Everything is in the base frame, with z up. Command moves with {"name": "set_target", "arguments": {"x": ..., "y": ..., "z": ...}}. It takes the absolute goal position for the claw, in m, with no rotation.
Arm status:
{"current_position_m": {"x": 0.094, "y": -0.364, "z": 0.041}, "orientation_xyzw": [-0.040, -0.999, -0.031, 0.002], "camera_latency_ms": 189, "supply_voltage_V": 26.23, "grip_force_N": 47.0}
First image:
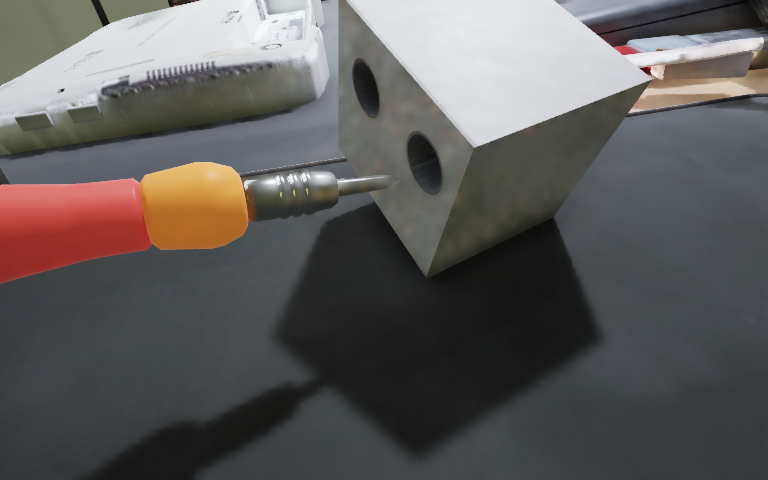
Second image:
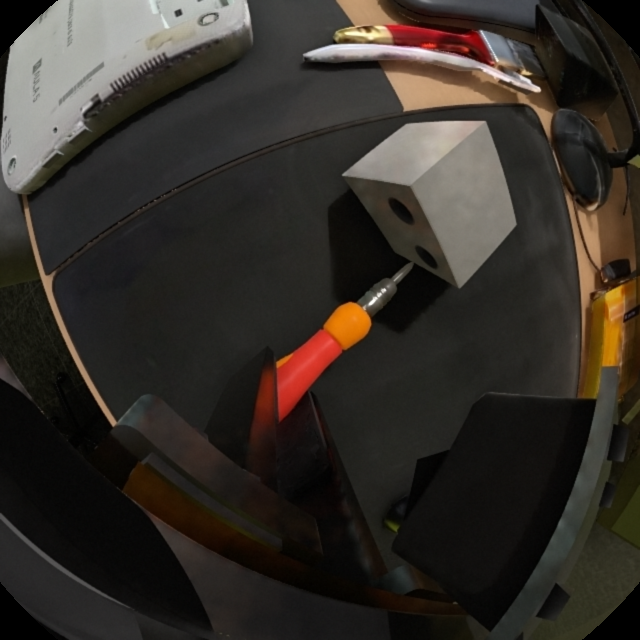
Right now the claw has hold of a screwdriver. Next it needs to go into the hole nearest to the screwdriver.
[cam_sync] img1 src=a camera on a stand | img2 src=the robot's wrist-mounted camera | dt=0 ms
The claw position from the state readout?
{"x": 0.094, "y": -0.364, "z": 0.041}

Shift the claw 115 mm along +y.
{"name": "set_target", "arguments": {"x": 0.094, "y": -0.249, "z": 0.041}}
